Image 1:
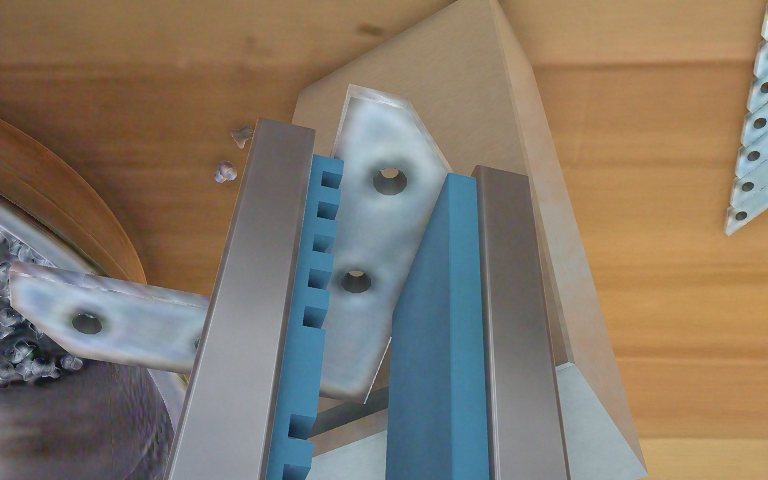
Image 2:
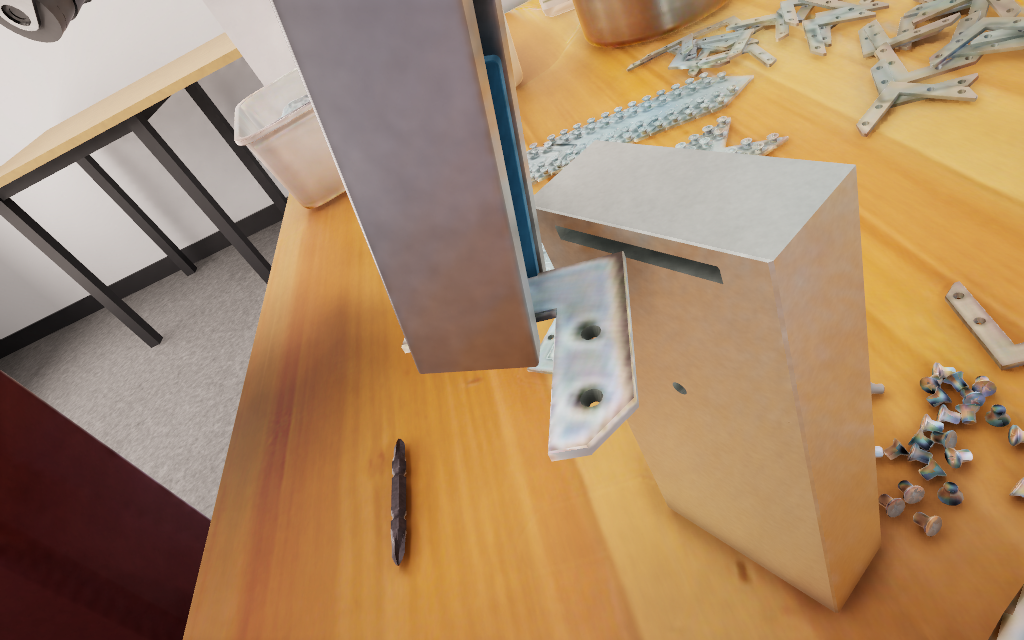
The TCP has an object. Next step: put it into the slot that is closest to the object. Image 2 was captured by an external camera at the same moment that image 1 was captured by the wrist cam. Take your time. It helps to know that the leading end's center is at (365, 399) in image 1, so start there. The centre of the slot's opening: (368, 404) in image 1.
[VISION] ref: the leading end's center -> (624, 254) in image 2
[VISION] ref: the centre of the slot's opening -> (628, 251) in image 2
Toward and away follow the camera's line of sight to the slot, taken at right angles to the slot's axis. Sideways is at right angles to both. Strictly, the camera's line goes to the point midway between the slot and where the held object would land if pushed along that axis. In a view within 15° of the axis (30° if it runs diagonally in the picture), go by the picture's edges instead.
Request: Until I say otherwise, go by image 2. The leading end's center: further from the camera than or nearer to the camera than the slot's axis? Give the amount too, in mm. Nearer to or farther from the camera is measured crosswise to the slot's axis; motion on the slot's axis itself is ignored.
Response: 0 mm
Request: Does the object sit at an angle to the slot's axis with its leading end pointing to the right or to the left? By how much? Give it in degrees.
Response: 3.7 deg right
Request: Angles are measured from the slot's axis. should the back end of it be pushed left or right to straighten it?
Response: right
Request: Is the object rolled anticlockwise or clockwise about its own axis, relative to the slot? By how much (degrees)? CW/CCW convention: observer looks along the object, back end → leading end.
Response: 0.5 deg anticlockwise
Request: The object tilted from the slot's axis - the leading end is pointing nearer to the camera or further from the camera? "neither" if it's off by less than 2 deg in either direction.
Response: neither
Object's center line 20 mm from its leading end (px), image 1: (280, 309)
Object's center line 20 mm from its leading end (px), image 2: (551, 318)
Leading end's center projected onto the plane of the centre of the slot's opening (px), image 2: (628, 250)
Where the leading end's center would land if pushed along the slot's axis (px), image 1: (369, 404)
